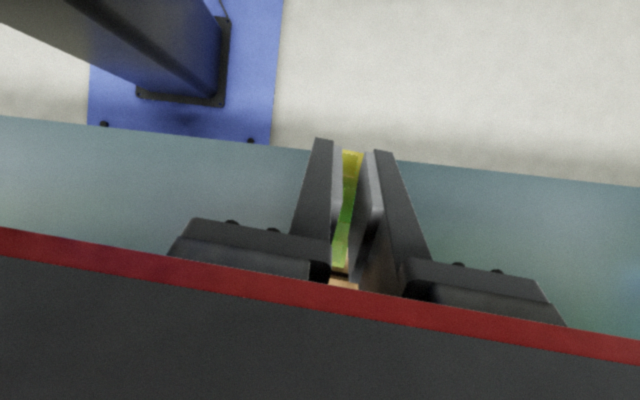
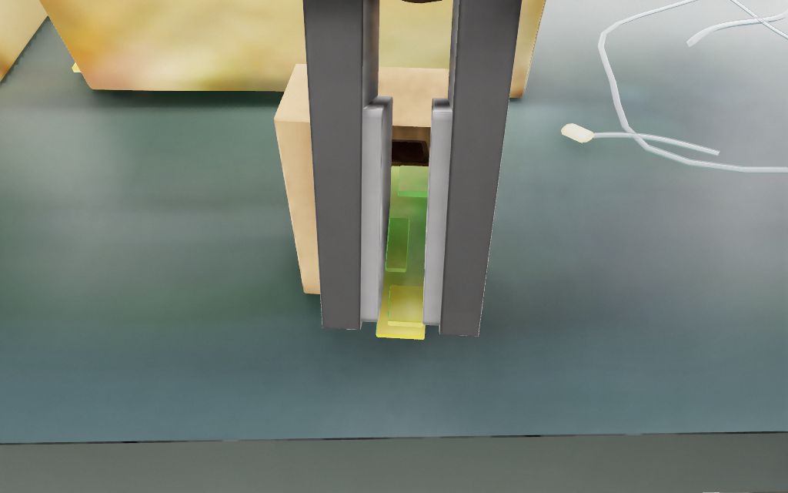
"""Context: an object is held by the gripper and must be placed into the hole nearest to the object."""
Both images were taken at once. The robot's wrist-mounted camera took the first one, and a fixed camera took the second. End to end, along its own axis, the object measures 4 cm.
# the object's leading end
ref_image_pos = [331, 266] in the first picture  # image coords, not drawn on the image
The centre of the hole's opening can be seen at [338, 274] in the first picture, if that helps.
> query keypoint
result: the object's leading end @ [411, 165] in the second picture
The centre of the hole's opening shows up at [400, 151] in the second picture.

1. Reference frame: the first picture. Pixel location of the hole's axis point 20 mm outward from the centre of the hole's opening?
[350, 214]
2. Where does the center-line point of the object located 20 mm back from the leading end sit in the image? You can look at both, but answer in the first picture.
[341, 207]
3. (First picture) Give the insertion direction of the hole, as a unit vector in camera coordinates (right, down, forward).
[-0.20, 0.98, 0.09]
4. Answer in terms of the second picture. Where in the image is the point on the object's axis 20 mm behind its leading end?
[406, 242]
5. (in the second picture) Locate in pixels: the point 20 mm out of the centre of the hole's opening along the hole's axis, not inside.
[393, 212]
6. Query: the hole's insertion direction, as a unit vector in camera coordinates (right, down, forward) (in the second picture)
[0.07, -0.71, 0.70]
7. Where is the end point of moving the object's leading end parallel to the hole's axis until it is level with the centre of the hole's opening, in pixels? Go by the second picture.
[411, 161]
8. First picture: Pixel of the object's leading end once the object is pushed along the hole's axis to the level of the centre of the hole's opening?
[330, 270]
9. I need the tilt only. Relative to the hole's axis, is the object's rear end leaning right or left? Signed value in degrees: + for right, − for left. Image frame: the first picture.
-2
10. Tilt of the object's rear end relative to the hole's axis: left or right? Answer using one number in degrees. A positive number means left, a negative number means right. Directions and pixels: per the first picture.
2
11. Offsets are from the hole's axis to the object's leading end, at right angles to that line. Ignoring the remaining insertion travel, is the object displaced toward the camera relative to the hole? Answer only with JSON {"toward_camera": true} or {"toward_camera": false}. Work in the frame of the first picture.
{"toward_camera": false}
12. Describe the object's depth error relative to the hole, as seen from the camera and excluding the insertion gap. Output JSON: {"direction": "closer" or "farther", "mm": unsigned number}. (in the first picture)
{"direction": "farther", "mm": 2.3}
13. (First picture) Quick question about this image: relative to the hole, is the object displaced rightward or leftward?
It's displaced leftward.
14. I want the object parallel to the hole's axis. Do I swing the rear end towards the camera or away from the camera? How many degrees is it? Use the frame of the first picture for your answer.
11 degrees towards
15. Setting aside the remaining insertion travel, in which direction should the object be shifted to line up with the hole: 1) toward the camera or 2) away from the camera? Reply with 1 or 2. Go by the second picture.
1
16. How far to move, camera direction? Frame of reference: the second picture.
2.5 mm toward the camera.
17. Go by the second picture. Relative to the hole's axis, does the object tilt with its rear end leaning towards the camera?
no
